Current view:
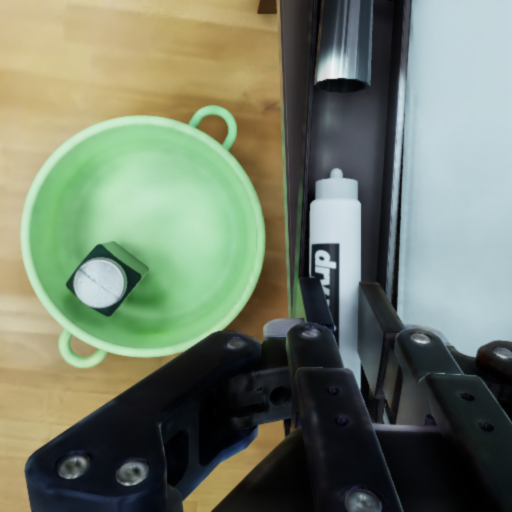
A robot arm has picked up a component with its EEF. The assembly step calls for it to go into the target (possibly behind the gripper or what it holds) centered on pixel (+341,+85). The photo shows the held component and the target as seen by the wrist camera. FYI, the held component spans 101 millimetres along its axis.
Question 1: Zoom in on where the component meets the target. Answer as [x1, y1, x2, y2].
[202, 10, 512, 320]
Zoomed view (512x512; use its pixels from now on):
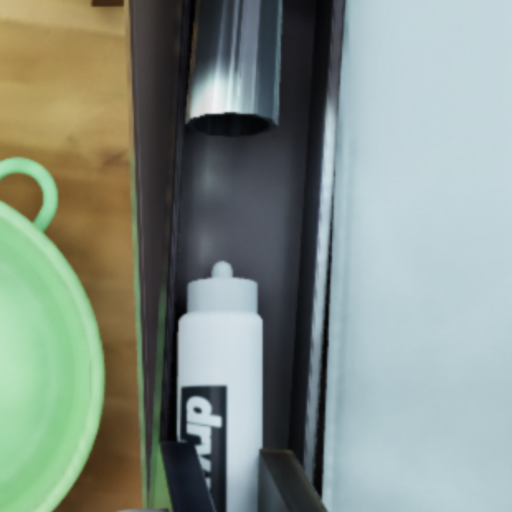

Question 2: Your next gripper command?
Swing the component's back end 3° left and 7° farther from the camera, pivoting on its leading end. Shift the component 3.1 mm closer to the camera. Then slide it straight in.

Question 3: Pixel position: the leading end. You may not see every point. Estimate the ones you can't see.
[222, 261]

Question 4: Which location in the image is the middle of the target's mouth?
[230, 125]

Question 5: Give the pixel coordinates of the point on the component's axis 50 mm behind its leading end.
[220, 499]

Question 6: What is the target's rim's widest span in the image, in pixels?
78 px

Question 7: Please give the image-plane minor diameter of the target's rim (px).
21 px

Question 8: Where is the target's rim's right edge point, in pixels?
[270, 125]

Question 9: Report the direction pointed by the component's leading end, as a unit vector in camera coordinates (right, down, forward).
[0.02, -1.00, 0.05]

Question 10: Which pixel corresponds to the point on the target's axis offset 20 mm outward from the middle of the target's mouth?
[224, 223]

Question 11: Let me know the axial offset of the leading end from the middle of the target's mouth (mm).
27.4 mm

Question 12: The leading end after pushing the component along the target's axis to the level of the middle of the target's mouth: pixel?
[230, 129]

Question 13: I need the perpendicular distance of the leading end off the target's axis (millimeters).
3.1 mm
